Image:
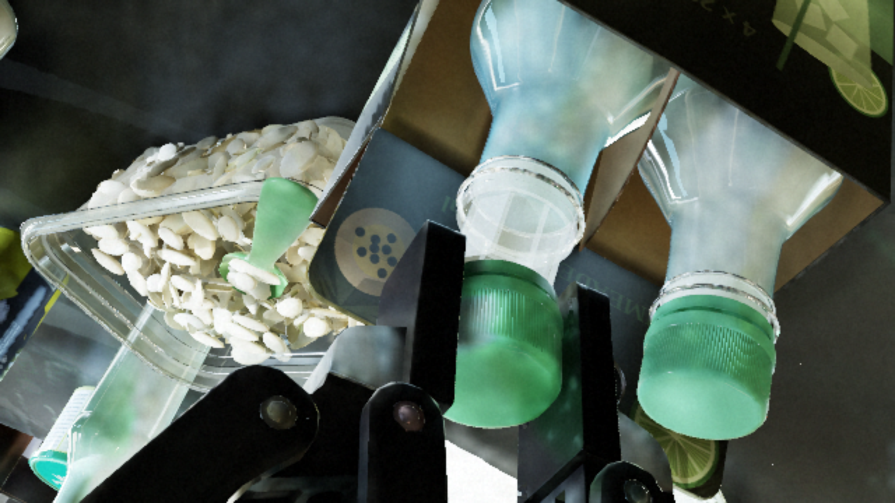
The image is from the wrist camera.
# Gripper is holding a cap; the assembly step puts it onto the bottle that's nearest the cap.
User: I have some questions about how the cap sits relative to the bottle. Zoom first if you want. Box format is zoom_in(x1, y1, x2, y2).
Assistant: zoom_in(370, 170, 620, 420)
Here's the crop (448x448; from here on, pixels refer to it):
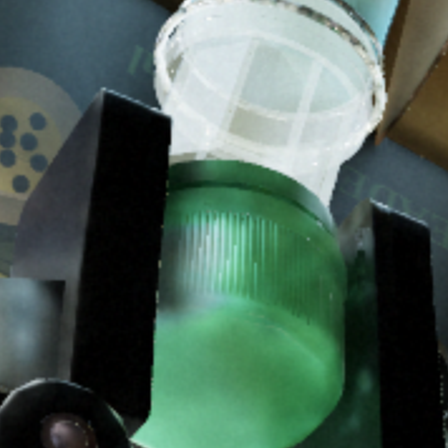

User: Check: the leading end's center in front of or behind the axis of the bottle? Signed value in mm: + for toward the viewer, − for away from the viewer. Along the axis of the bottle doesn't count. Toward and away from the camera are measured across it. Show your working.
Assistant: Leading end at (217,243), bottle at (226,203)
Gap along the axis ≈ 5.5 mm
Pushed straight on, it lands at (231,201)
Its miss has a component of 3.1 px toward the viewer
Scale that way ≈ 5.48 px/mm
Offset = 3.1 / 5.48 = 0.6 mm
Final answer: 0.6

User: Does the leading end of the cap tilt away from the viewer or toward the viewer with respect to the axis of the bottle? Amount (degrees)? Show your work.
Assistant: If it were straight, the cap would be seen about 56° from end-on
It's seen about 47° from end-on
Its tail end leans 56 - 47 = 9° toward the viewer, so its leading end points away from the viewer
Final answer: Away, 9 degrees

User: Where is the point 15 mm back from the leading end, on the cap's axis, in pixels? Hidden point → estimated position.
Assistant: (213,357)

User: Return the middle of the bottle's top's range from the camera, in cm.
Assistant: 17.7 cm

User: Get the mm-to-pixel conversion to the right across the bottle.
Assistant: 9.6

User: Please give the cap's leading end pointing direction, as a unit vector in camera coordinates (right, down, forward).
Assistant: [0.06, -0.69, 0.72]

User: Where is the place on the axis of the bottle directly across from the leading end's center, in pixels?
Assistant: (212,244)

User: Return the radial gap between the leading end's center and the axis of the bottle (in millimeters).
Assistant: 0.7 mm
